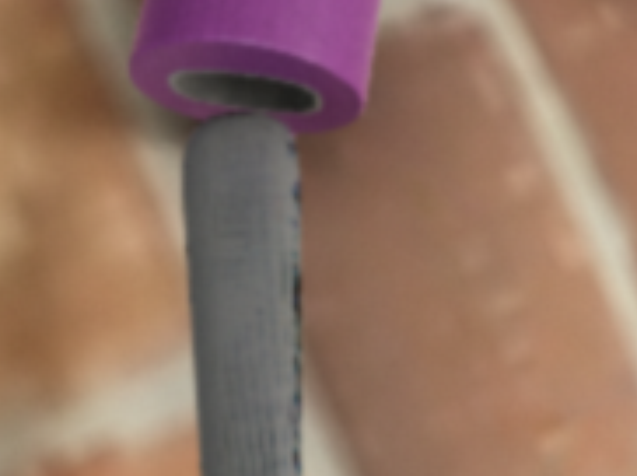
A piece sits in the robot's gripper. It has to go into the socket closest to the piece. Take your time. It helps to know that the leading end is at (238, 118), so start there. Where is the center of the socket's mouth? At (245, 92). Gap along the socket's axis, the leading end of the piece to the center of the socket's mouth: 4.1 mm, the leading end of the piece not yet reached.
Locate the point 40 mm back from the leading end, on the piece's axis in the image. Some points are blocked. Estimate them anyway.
(249, 415)
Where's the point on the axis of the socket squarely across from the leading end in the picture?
(240, 119)
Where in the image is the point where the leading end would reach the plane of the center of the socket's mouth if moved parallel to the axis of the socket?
(244, 91)
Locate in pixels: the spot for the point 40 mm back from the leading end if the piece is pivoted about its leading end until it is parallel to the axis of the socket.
(186, 413)
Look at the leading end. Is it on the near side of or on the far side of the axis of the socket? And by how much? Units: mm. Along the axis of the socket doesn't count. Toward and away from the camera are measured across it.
Near side, 0.4 mm
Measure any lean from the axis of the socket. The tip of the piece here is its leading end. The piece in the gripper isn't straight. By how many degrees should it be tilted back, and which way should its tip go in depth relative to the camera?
8°, tip toward the camera
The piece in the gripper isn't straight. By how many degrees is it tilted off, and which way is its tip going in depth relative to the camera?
8°, tip away from the camera
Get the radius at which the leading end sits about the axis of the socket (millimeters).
0.4 mm
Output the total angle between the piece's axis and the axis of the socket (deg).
14°
